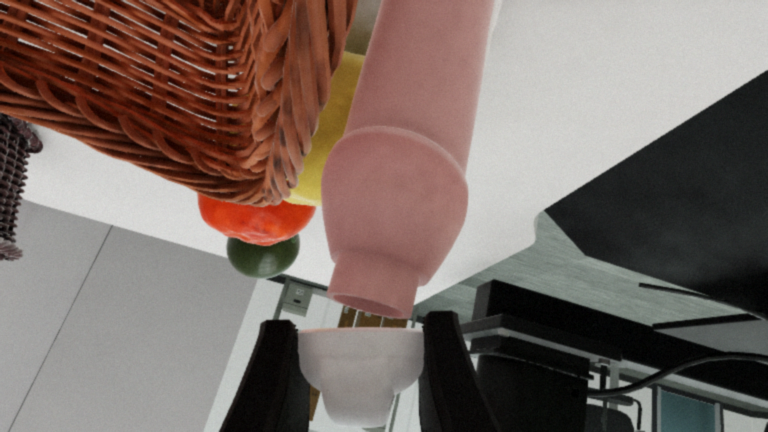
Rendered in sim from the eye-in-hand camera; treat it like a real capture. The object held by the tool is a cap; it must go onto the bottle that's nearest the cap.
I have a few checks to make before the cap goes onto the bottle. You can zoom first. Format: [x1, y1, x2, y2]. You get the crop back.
[250, 212, 470, 432]
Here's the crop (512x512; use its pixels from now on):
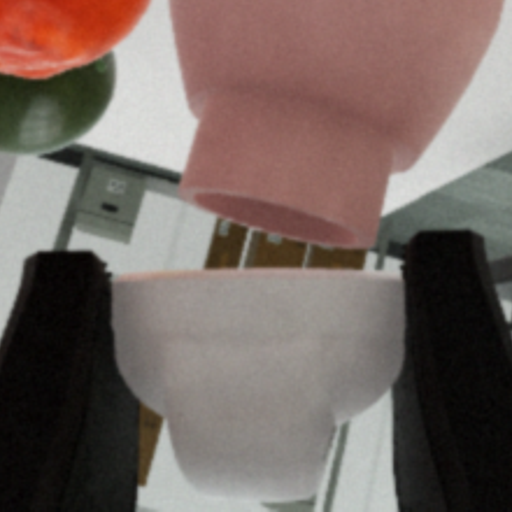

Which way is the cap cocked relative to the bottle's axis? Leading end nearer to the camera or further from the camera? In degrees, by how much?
nearer, 4°

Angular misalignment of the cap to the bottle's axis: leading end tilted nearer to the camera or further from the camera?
nearer

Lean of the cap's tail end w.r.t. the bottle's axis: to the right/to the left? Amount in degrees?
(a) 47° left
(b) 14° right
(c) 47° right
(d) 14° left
b

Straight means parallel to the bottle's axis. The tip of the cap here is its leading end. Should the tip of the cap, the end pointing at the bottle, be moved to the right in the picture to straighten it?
Yes

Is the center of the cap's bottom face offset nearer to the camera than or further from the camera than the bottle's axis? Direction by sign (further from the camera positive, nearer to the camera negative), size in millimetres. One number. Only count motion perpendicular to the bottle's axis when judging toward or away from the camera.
+4.1

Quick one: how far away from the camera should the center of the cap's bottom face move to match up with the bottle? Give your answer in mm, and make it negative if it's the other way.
-4.1

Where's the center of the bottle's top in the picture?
(275, 219)

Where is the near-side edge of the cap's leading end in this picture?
(267, 268)

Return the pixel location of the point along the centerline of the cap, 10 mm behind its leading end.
(261, 386)

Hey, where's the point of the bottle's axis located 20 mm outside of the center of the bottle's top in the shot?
(217, 446)

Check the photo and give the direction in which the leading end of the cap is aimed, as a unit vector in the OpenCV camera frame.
[-0.01, -0.96, 0.29]

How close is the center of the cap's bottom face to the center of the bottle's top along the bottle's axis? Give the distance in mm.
4.7 mm

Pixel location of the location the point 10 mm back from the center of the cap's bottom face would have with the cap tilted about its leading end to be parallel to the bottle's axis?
(234, 383)

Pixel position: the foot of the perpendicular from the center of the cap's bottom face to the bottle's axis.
(263, 269)
